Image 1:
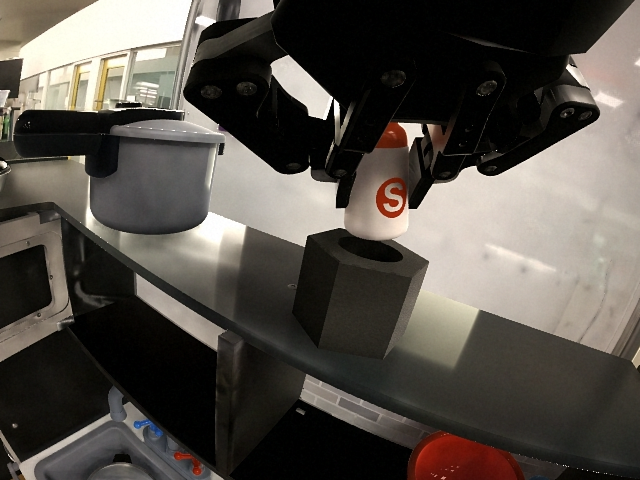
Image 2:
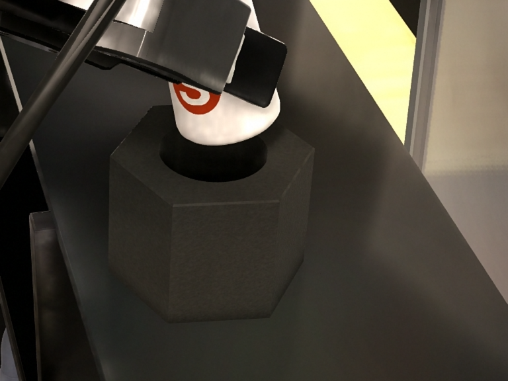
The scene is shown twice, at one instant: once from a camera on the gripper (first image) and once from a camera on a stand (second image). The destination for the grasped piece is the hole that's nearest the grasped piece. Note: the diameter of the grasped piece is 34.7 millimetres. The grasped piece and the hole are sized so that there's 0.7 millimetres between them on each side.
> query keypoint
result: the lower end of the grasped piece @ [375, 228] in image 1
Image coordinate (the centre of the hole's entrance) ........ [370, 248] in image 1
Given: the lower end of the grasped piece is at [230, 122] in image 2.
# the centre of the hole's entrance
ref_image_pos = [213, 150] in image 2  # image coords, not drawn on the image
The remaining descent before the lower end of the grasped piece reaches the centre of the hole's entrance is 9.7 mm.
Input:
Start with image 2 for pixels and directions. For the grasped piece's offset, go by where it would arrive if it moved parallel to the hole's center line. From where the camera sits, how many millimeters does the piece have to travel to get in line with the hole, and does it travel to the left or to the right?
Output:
5.0 mm, to the left
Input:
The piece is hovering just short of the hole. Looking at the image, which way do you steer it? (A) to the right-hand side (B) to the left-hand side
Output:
B
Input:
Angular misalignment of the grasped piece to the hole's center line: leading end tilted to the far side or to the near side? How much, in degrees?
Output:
4 degrees to the near side
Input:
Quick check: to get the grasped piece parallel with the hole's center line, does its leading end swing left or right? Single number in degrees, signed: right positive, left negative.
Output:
-15
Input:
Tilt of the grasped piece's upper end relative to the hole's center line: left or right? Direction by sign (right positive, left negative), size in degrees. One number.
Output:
-15
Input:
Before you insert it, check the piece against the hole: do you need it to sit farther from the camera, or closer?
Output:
Closer
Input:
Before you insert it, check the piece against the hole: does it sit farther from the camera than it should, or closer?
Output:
Farther
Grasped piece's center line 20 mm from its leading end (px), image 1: [377, 193]
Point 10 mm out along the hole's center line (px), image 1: [375, 230]
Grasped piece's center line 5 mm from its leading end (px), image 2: [227, 109]
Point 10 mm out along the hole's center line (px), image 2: [214, 125]
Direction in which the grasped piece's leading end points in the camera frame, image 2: [0.19, 0.84, 0.50]
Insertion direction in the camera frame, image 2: [-0.06, 0.82, 0.57]
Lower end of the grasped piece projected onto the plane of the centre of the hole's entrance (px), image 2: [228, 147]
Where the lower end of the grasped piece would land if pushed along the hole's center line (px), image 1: [371, 245]
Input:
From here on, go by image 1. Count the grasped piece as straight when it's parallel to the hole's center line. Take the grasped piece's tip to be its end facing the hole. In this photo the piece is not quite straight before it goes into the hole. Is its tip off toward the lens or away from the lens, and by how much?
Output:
Away from the lens, 11°
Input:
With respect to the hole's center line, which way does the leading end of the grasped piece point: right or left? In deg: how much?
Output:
11 degrees right
